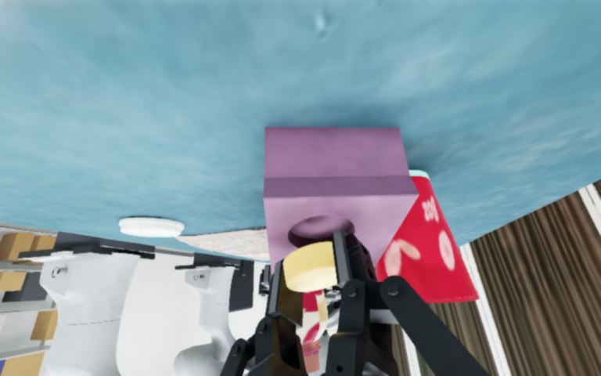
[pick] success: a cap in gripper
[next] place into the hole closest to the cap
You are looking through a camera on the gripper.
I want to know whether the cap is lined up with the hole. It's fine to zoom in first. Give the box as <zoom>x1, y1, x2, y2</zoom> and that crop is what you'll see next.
<zoom>230, 150, 400, 320</zoom>
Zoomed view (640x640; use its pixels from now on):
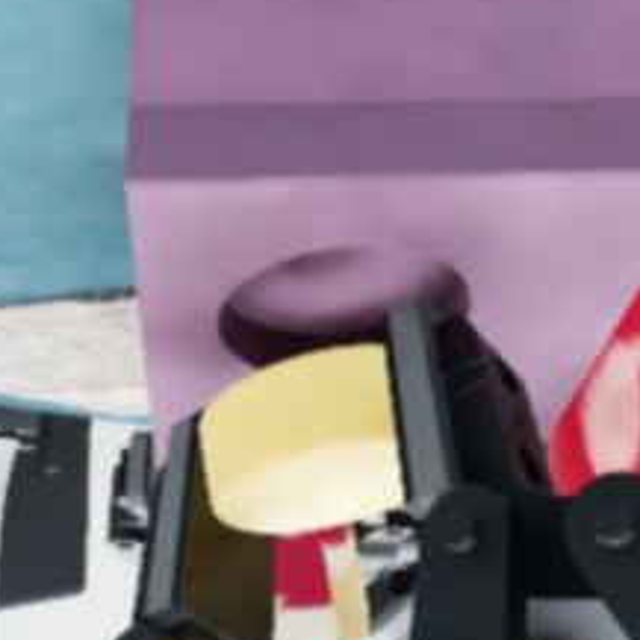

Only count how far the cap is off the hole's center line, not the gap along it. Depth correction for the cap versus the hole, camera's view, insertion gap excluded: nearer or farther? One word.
nearer

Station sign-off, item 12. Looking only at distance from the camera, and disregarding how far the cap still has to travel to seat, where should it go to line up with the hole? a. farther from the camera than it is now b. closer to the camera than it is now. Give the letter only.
b

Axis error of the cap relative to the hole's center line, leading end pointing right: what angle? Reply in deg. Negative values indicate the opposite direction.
-7.5

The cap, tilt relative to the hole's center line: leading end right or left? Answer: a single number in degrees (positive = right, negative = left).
-7.5

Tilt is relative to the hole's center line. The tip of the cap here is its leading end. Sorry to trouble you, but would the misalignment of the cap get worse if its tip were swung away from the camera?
No

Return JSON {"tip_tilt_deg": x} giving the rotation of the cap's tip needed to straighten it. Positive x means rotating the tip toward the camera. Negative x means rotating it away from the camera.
{"tip_tilt_deg": -3.9}

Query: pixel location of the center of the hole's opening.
(344, 318)

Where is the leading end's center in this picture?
(313, 395)

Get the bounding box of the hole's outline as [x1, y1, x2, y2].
[217, 246, 470, 379]

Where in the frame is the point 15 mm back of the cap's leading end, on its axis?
(335, 483)

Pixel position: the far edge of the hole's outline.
(349, 378)

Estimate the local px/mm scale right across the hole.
5.7

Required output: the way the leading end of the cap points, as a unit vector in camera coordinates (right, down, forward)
[-0.20, -0.76, 0.62]

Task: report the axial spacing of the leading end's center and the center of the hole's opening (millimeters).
12.4 mm

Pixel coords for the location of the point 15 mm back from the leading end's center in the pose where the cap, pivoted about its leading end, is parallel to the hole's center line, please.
(322, 482)

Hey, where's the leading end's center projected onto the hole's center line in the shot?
(353, 383)

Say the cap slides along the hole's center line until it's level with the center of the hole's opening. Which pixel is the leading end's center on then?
(306, 330)
